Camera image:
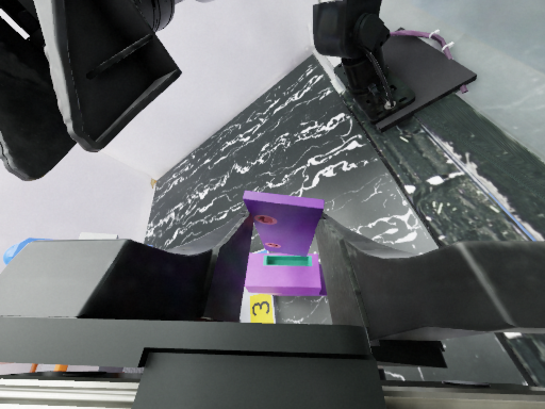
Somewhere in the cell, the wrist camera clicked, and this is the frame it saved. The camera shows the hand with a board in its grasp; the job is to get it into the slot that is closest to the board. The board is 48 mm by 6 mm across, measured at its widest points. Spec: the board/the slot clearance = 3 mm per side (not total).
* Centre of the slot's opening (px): (287, 260)

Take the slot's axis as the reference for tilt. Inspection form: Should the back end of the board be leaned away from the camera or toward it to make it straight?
The back end should be leaned 12° away from the camera.
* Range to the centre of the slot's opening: 26.6 cm
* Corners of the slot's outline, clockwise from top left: (266, 256), (308, 256), (309, 265), (266, 264)
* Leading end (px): (286, 251)

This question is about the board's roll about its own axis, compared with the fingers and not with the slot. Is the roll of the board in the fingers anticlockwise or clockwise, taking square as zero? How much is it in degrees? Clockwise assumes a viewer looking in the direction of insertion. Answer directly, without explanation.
Clockwise, 9°

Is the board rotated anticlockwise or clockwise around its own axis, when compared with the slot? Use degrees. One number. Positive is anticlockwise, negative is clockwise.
-8

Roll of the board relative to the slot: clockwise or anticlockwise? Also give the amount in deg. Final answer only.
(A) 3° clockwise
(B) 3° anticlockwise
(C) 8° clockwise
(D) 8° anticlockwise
C

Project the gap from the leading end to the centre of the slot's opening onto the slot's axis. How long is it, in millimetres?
Unclear from this far: about 9 to 37 mm. A closer look would settle it.
